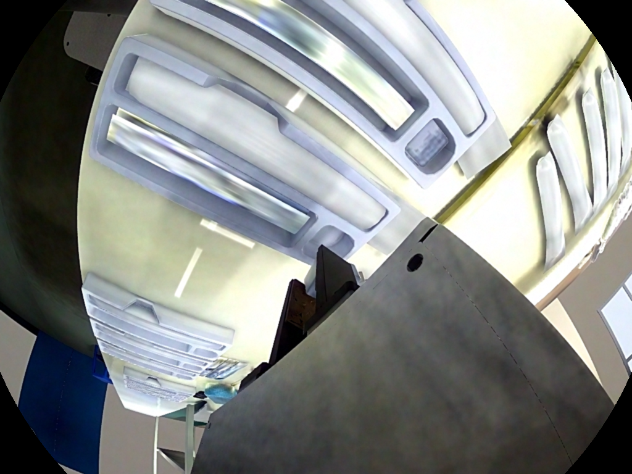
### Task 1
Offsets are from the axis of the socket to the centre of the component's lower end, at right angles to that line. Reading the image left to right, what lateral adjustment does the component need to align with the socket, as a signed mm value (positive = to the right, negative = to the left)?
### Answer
+4.2 mm

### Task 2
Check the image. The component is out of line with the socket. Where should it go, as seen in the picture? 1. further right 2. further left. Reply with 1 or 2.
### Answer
1

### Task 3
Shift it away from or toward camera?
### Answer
Away

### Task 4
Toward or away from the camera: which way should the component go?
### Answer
Away from the camera

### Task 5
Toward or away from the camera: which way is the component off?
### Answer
Toward the camera

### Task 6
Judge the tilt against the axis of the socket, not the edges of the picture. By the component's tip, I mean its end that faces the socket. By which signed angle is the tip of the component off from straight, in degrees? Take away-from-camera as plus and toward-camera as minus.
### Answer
+11°

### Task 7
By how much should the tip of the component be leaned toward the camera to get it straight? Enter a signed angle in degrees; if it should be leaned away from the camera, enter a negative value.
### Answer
11°

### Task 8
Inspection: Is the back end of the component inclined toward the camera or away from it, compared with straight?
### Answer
The back end is inclined 11° toward the camera.
